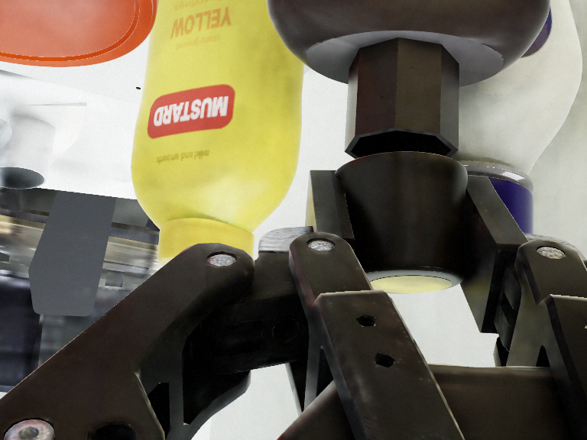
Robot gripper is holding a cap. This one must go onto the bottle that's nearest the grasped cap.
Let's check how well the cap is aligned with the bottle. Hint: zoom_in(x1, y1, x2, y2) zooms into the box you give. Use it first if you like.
zoom_in(280, 60, 500, 280)
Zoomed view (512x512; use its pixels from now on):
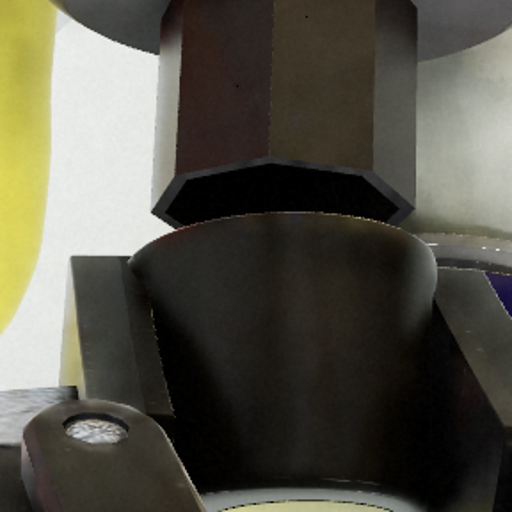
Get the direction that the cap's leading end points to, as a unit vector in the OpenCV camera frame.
[0.02, -0.96, 0.30]
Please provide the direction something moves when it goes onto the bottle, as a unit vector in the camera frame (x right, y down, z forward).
[0.07, -0.96, 0.28]
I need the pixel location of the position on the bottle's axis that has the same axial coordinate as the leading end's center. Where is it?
[279, 247]
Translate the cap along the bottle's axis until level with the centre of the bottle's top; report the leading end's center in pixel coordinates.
[279, 234]
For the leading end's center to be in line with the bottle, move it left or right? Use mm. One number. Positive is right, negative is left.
0
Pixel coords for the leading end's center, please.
[277, 270]
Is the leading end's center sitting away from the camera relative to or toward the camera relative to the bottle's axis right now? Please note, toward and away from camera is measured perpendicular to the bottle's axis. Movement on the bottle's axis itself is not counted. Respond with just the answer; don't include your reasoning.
away
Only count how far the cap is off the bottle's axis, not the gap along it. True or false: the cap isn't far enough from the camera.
False
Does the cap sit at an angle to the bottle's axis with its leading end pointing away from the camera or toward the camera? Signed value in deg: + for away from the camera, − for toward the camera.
0
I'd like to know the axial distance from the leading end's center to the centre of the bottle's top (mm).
4 mm
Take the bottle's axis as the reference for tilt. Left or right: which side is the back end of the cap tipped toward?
Right
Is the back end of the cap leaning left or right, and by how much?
Right, 3°
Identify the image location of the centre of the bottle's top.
[280, 210]
